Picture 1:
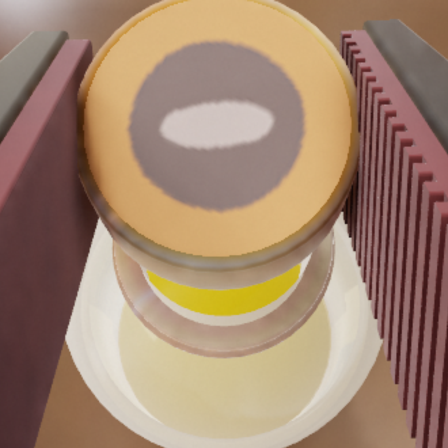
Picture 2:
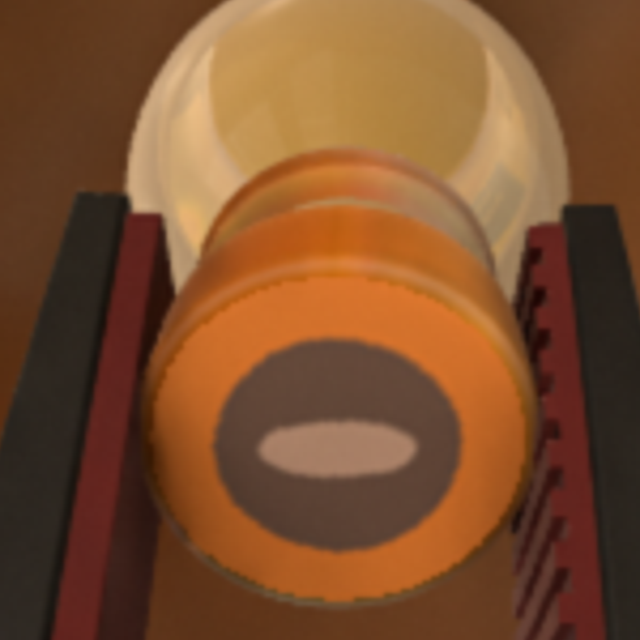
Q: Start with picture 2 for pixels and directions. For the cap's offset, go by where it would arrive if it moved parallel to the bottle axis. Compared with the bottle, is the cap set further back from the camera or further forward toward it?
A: Further forward

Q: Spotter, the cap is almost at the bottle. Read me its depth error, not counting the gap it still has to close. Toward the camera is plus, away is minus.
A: +4 mm

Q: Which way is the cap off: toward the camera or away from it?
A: Toward the camera, 4 mm.
